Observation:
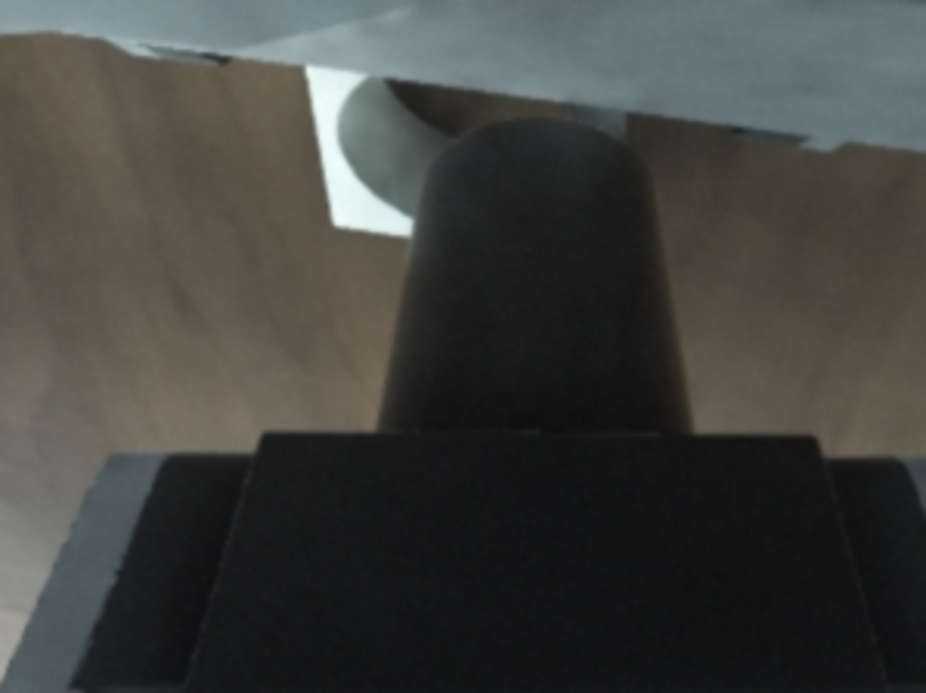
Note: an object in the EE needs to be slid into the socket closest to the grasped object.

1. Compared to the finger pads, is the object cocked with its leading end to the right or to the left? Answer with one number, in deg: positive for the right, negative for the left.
0
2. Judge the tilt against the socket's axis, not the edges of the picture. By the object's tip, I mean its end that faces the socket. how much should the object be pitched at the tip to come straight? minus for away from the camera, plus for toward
+9°
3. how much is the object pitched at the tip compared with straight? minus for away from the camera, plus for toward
-9°
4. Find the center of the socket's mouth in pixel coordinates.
(465, 157)
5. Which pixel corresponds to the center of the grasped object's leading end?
(538, 207)
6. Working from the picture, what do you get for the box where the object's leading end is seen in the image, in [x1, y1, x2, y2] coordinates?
[417, 114, 659, 287]
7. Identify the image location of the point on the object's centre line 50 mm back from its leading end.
(534, 596)
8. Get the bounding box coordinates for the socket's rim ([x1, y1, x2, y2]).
[337, 60, 595, 237]
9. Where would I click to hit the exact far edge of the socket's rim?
(450, 232)
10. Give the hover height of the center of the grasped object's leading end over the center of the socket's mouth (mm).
6.3 mm
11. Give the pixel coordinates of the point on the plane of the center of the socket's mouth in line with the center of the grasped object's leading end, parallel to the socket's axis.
(545, 173)
